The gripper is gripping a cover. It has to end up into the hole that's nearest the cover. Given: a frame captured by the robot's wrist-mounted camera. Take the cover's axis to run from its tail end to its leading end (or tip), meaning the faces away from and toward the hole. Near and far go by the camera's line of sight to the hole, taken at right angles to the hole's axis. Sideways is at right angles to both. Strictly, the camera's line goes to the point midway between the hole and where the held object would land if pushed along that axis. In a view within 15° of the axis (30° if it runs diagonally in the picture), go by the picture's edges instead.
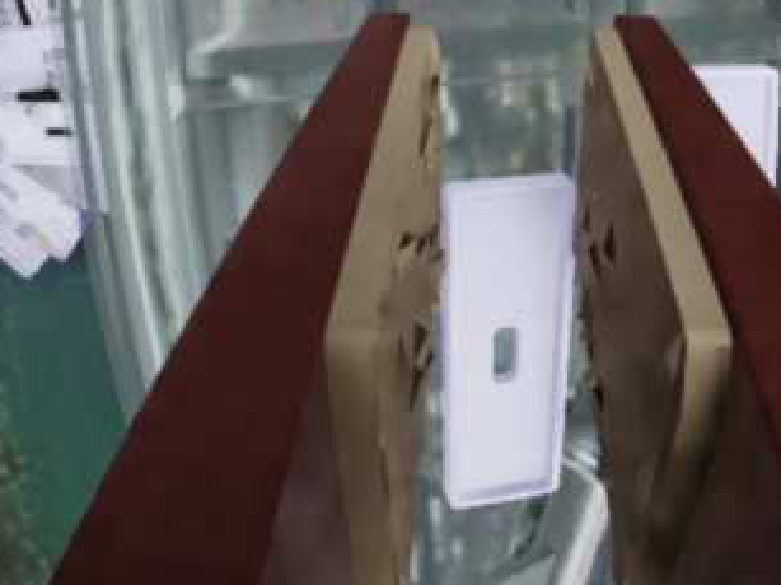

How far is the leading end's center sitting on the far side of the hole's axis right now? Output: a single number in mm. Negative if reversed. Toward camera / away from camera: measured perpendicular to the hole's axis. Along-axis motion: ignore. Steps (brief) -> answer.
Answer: Leading end at (501, 347), hole at (533, 276)
Gap along the axis ≈ 4.8 mm
Pushed straight in, it lands at (487, 324)
Its miss has a component of 13.9 px farther from the camera
Scale that way ≈ 8.22 px/mm
Offset = 13.9 / 8.22 = 1.7 mm
Final answer: 1.7

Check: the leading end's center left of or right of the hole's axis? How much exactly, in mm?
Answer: left, 6.7 mm

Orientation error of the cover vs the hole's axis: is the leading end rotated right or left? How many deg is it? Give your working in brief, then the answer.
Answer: Leading end at (501, 347)
10 mm back along its center line: (532, 404)
If it were straight, that would be at (533, 401)
The difference has a component of 2.8 px left
At about 11.37 px/mm, that's 2.8 / 11.37 = 0.2 mm
Its tail end leans asin(0.2 / 10) = 1° that way, so its leading end points right
Final answer: right, 1 deg

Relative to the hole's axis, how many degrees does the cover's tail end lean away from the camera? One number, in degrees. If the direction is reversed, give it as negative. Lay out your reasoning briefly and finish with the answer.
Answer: Leading end at (501, 347)
10 mm back along its center line: (532, 404)
If it were straight, that would be at (533, 401)
The difference has a component of 1.9 px farther from the camera
At about 8.77 px/mm, that's 1.9 / 8.77 = 0.2 mm
Its tail end leans asin(0.2 / 10) = 1° that way, so its leading end points closer to the camera
Final answer: 1

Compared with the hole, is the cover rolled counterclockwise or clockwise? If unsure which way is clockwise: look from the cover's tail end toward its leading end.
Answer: clockwise

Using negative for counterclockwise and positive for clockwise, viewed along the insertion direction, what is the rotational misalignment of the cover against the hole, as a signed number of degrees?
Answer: +2°

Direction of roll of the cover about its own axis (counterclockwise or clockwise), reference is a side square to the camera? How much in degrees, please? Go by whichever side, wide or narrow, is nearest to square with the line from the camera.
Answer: clockwise, 25 deg
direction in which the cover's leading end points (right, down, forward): [-0.25, -0.26, 0.93]
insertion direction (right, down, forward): [-0.26, -0.23, 0.94]
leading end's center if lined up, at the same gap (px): (549, 296)
